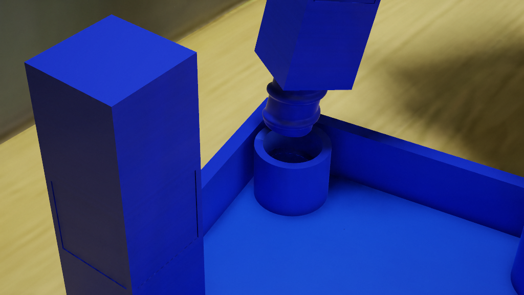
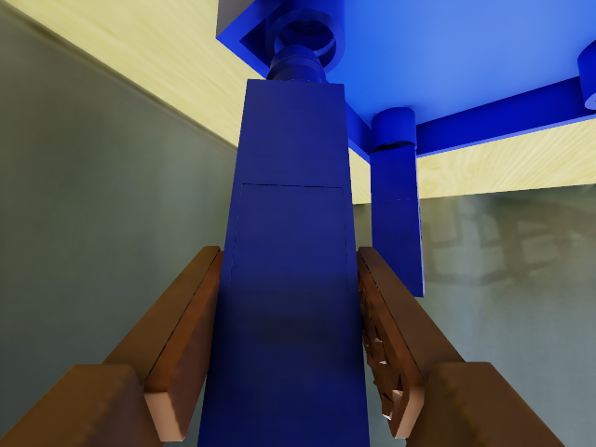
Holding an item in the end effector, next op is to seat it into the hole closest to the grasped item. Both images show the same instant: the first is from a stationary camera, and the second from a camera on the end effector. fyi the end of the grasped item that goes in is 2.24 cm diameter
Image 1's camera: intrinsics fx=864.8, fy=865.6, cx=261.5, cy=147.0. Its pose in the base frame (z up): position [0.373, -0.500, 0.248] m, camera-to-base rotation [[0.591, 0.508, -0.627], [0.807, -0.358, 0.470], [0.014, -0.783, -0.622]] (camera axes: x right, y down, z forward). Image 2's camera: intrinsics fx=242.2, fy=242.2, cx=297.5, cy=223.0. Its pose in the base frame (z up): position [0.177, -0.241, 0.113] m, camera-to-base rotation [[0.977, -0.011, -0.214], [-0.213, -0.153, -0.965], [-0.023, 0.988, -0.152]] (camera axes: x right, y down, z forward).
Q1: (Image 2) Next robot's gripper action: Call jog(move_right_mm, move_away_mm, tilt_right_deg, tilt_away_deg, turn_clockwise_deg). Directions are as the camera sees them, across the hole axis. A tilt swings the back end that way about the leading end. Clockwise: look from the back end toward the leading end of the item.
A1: jog(3.6, -1.4, 0, 13, 0)
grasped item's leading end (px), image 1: [286, 123]
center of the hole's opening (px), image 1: [292, 144]
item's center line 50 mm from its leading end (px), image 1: [318, 11]
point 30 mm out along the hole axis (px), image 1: [295, 82]
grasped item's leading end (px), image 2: [295, 70]
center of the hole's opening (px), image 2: [305, 49]
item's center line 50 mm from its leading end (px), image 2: [292, 178]
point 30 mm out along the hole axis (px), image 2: [303, 119]
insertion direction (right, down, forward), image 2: [0.02, -0.99, 0.15]
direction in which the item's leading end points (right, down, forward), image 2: [0.02, -0.93, 0.37]
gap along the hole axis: 8.3 mm
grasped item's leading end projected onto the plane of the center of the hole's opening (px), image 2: [296, 52]
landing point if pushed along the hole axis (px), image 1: [286, 139]
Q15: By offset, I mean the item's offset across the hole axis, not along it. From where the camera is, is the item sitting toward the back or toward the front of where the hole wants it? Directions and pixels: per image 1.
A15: back
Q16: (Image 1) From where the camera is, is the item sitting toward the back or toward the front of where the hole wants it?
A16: back
